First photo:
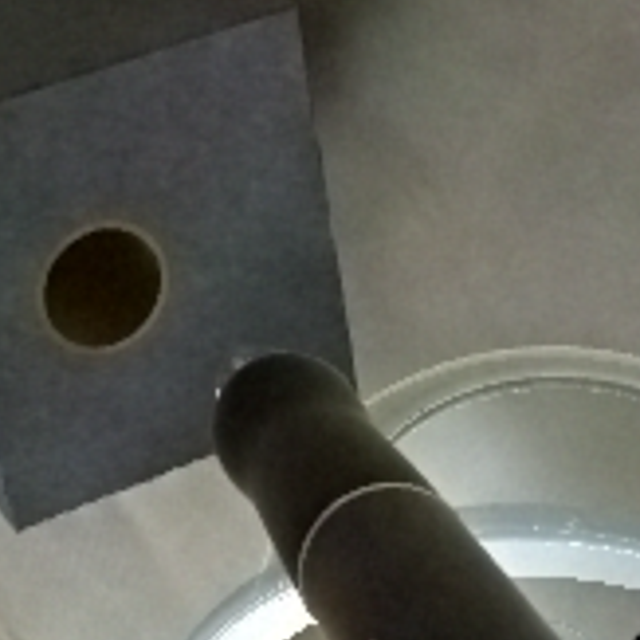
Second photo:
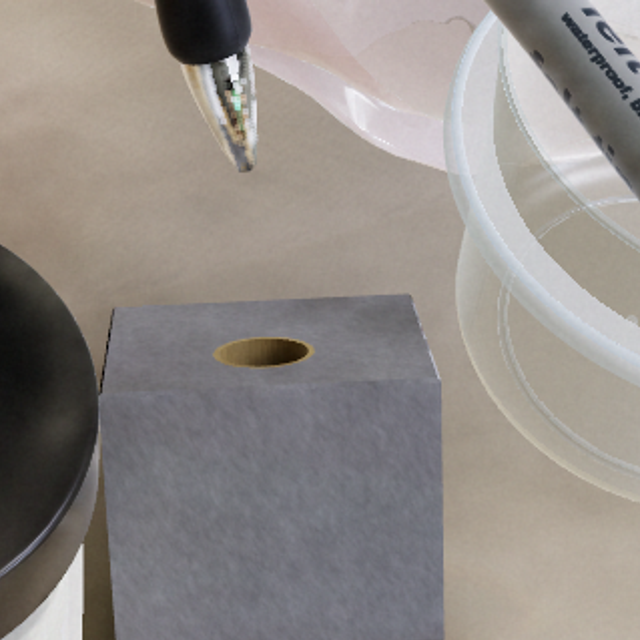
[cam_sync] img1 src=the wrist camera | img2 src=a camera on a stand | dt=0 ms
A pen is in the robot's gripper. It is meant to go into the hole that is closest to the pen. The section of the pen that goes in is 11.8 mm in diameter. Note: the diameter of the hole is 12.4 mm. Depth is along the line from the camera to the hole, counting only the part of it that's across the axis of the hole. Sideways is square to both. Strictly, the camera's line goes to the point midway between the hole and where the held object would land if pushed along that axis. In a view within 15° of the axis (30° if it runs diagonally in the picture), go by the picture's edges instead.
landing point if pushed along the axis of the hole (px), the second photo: [254, 346]
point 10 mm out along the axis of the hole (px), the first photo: [143, 323]
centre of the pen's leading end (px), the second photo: [246, 168]
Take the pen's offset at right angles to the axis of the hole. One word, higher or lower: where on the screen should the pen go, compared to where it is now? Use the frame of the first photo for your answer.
lower
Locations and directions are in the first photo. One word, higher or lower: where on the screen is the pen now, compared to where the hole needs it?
higher
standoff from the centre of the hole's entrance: 25.4 mm
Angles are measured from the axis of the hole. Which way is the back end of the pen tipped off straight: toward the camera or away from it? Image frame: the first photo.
The back end is tipped toward the camera.
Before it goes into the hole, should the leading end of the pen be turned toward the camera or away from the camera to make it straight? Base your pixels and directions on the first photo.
toward
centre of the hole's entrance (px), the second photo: [263, 352]
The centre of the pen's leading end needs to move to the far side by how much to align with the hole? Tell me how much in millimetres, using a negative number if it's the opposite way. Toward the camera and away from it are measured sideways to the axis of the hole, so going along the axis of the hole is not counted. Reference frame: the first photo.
-0.6
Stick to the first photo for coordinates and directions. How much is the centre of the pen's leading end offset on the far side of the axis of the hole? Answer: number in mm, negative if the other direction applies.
0.6
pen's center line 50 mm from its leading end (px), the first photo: [377, 556]
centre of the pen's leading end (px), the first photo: [240, 361]
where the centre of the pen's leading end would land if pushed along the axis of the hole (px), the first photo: [128, 267]
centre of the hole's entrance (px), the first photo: [103, 288]
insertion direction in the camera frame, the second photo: [0.04, 0.94, 0.33]
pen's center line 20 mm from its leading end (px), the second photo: [208, 34]
